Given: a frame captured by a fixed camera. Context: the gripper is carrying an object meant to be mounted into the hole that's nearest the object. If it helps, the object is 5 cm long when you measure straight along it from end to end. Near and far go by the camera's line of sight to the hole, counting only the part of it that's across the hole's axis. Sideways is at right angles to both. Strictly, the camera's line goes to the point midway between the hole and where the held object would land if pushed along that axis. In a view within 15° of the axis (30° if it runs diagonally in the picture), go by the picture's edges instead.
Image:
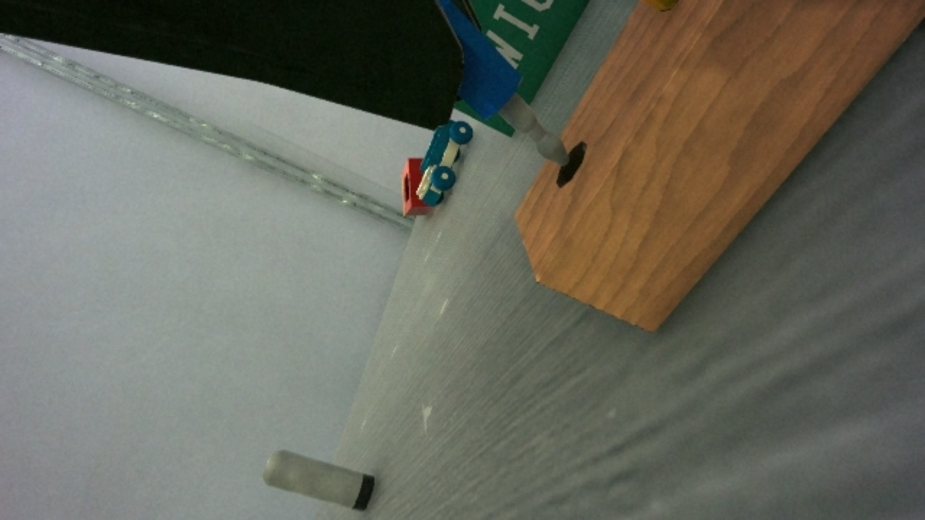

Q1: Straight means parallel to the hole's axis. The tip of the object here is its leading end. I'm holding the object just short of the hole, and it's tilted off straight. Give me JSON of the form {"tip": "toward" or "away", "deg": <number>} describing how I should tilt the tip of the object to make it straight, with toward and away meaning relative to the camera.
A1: {"tip": "toward", "deg": 7}
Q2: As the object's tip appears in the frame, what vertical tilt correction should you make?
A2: Tip tilted up
